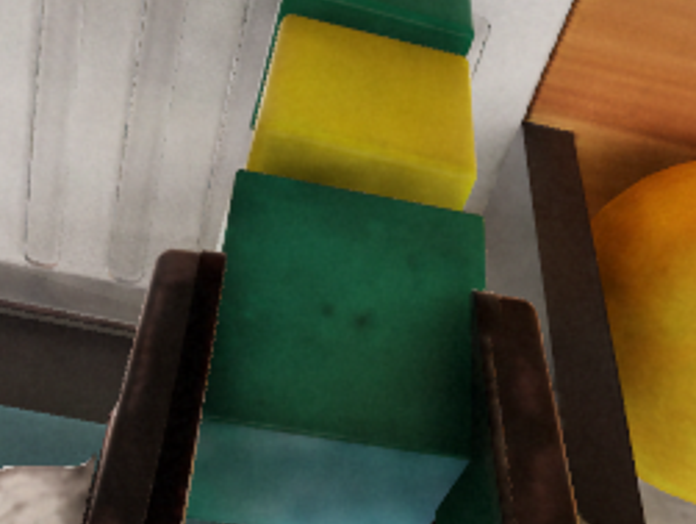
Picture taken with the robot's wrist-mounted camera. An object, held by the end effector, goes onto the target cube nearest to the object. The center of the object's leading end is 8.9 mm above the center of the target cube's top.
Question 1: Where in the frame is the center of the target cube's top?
(341, 236)

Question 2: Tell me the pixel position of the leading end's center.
(336, 255)

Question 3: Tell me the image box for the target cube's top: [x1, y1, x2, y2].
[217, 128, 478, 329]

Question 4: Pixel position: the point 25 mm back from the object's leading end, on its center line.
(318, 452)

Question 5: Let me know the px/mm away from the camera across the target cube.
5.4

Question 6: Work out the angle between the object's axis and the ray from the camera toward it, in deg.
57.9 degrees

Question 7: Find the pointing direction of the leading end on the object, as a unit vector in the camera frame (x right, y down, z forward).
[0.05, -0.76, 0.65]

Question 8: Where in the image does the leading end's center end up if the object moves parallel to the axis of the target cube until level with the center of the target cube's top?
(340, 208)

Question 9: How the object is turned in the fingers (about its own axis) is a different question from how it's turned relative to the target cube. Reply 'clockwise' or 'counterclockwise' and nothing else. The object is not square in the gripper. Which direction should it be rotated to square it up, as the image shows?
counterclockwise

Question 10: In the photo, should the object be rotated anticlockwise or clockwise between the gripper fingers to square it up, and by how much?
It should be rotated 3.6° anticlockwise between the fingers.

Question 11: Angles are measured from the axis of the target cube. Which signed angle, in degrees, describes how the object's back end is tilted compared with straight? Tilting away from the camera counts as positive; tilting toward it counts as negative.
+13.3°

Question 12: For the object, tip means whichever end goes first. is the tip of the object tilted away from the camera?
no

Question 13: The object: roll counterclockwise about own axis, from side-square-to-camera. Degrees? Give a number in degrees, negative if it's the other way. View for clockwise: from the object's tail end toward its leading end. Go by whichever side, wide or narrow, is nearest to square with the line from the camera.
-9.9

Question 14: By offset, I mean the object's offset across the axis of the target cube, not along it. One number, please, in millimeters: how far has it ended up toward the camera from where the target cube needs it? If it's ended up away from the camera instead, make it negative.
+5.1 mm

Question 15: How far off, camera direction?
5.1 mm too close to the camera.
